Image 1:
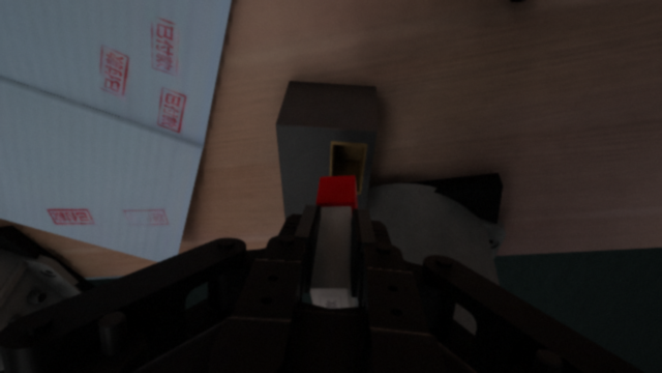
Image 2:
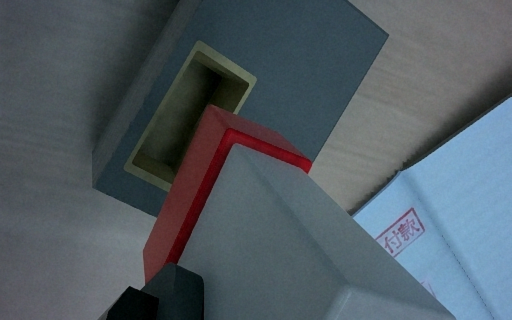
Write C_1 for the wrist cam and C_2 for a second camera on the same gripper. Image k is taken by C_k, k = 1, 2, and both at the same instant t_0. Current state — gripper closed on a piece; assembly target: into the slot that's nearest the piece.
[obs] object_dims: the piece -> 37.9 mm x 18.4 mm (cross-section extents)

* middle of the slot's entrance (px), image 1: (346, 169)
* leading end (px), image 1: (340, 203)
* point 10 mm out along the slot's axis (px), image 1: (346, 180)
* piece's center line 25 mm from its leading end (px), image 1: (338, 237)
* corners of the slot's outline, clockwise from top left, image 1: (332, 144), (365, 147), (359, 191), (330, 189)
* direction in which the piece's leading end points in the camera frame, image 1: [0.07, -0.63, 0.78]
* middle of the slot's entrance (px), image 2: (191, 122)
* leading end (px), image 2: (210, 192)
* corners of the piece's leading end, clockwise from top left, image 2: (207, 102), (280, 132), (213, 271), (141, 252)
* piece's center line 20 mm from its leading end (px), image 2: (229, 233)
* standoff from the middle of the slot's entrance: 38.4 mm
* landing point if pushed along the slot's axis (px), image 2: (180, 156)
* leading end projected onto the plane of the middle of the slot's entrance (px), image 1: (344, 156)

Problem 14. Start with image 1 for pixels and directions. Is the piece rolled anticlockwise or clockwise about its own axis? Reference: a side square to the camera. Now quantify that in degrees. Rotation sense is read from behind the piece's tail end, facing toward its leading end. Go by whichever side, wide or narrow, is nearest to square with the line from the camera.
8 degrees anticlockwise

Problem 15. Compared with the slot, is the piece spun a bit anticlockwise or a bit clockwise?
anticlockwise

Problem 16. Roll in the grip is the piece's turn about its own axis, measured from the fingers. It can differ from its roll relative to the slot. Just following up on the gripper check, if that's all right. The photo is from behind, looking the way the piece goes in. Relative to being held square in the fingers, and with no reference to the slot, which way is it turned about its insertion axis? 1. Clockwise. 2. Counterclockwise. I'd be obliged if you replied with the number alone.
2

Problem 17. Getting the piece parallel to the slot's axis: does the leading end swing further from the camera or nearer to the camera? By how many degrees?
6 degrees nearer

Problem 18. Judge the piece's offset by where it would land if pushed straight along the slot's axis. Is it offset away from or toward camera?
Toward

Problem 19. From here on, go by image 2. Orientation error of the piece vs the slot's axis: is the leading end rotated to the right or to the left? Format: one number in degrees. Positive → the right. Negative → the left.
+4

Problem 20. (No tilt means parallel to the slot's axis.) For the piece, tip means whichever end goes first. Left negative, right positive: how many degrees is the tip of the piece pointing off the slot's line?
4°
